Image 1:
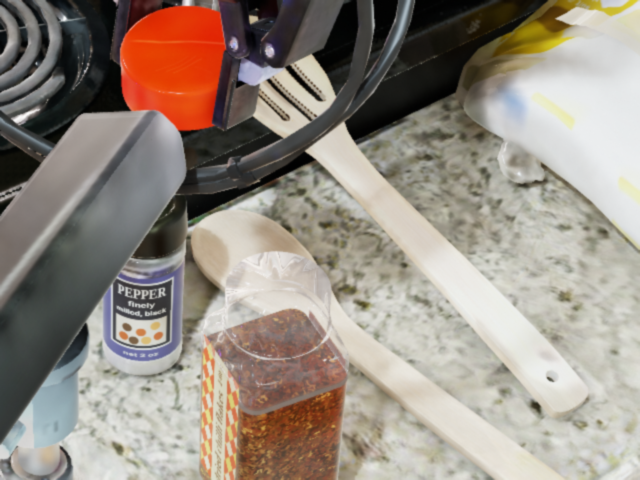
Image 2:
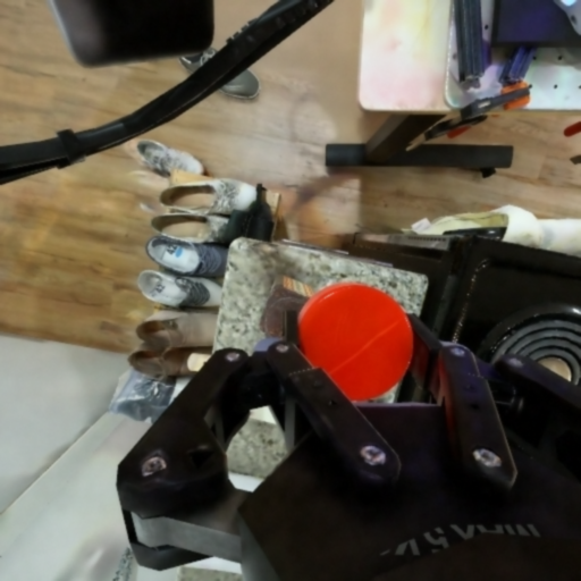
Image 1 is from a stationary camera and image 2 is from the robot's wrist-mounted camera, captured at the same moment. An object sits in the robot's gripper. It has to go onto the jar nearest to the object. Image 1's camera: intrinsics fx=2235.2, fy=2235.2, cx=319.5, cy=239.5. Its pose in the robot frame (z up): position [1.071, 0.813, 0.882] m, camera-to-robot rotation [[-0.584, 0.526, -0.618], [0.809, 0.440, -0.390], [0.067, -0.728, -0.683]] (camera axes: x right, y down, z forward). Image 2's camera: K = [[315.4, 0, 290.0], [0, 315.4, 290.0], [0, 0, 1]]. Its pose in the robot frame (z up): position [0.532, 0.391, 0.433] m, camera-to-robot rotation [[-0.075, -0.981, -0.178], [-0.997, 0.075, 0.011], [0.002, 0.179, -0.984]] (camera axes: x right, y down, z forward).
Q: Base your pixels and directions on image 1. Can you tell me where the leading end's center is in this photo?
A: (187, 85)
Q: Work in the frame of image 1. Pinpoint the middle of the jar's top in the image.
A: (278, 288)
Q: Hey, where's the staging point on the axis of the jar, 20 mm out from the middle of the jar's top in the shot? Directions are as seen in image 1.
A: (281, 257)
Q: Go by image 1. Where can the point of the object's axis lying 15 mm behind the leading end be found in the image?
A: (186, 60)
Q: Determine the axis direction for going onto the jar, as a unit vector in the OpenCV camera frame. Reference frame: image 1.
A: [-0.07, 0.73, 0.68]
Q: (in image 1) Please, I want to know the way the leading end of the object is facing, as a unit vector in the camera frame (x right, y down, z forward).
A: [0.00, 0.67, 0.74]
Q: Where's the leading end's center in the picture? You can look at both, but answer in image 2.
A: (346, 335)
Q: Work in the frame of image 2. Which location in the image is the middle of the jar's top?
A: (290, 328)
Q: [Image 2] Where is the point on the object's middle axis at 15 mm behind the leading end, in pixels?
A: (352, 341)
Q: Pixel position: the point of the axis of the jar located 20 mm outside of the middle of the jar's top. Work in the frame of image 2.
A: (290, 335)
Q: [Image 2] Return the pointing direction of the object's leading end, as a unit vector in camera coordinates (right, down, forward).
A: [0.00, -0.07, 1.00]
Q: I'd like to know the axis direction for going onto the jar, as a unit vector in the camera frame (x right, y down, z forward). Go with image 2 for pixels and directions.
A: [0.00, -0.18, 0.98]
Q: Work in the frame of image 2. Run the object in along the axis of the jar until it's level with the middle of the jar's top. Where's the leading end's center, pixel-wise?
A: (322, 291)
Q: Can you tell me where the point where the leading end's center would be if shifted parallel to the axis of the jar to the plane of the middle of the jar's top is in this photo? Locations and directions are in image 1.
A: (180, 296)
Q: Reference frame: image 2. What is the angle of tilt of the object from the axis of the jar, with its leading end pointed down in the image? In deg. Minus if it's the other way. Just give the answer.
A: +6
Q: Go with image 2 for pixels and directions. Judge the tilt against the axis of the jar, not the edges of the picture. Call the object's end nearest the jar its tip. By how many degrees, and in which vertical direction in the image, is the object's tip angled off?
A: 6° down
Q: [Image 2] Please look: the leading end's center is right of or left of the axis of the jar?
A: right
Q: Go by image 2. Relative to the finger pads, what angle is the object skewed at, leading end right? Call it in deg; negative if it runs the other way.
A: +1
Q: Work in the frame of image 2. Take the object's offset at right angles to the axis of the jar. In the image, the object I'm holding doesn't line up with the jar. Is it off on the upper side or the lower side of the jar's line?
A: upper
